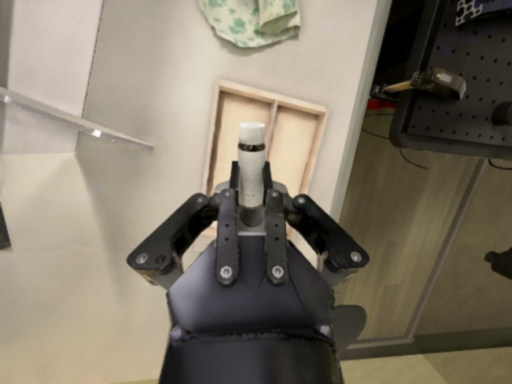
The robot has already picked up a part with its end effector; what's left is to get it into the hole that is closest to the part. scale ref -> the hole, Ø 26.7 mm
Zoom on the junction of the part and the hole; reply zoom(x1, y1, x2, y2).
zoom(170, 90, 310, 230)
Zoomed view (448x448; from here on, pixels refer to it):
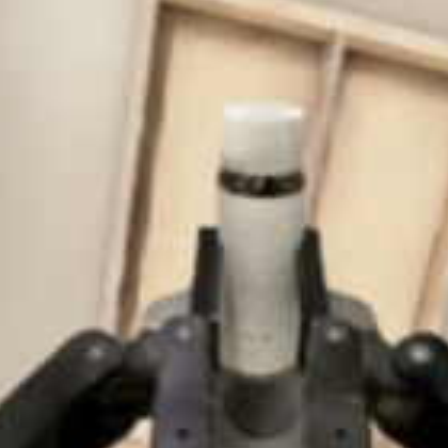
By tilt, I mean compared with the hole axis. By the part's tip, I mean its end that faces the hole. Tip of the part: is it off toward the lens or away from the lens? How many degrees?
Toward the lens, 10°
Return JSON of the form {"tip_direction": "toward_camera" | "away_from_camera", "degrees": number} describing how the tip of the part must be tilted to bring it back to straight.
{"tip_direction": "away_from_camera", "degrees": 10}
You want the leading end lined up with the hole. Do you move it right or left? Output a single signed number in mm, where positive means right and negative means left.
6.2
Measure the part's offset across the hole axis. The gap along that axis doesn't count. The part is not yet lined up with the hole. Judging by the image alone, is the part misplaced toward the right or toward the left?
Toward the left
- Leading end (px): (258, 361)
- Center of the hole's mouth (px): (260, 406)
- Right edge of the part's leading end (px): (293, 366)
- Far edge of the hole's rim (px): (270, 378)
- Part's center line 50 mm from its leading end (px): (260, 214)
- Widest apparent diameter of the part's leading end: 72 px
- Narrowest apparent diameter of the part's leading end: 43 px
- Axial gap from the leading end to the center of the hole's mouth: 21.0 mm
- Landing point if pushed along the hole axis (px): (244, 399)
